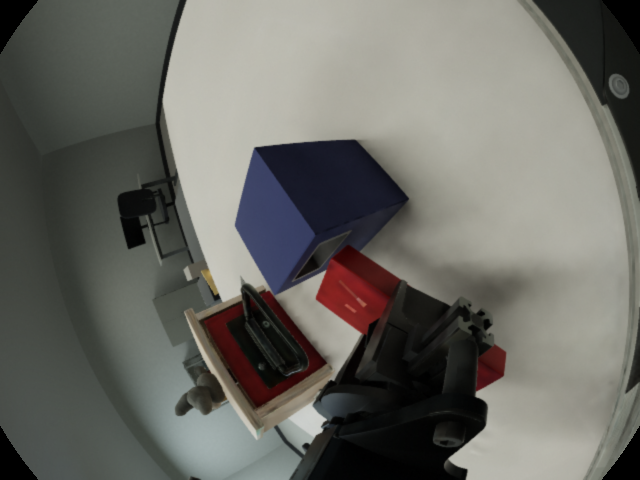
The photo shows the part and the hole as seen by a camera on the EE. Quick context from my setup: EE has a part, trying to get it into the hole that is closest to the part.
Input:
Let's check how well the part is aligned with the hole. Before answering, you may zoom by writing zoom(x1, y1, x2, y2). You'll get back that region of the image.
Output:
zoom(240, 250, 410, 420)
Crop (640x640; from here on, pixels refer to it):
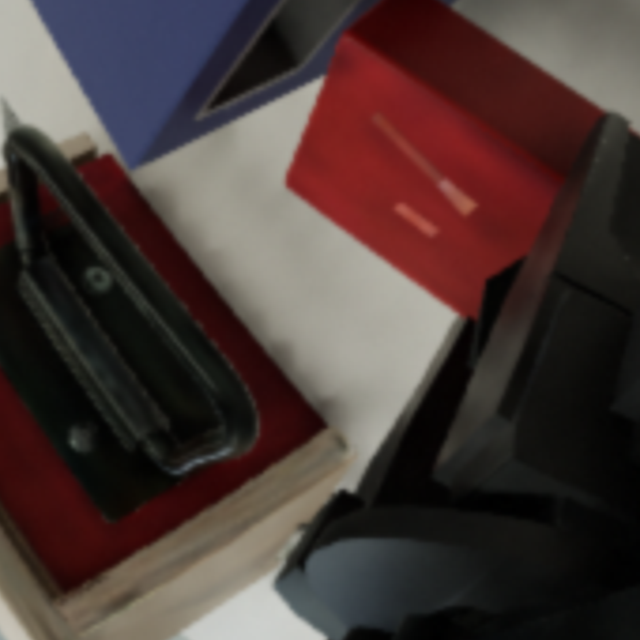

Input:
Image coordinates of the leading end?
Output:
[338, 83]

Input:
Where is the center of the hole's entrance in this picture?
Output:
[299, 30]

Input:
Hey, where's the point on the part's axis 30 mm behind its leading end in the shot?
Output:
[536, 226]

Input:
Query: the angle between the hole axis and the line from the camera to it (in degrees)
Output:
77°

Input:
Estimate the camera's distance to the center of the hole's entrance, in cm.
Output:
11.8 cm

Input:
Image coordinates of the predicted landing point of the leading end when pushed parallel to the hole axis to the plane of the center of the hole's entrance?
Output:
[304, 33]

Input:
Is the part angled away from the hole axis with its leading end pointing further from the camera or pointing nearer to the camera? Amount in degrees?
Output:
Further, 3°

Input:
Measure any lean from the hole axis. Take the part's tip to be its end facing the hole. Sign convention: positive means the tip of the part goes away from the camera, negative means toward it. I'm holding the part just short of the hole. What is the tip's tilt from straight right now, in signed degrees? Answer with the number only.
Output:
3

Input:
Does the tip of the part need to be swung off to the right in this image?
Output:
Yes.

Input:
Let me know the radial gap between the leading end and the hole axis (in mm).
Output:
2.6 mm
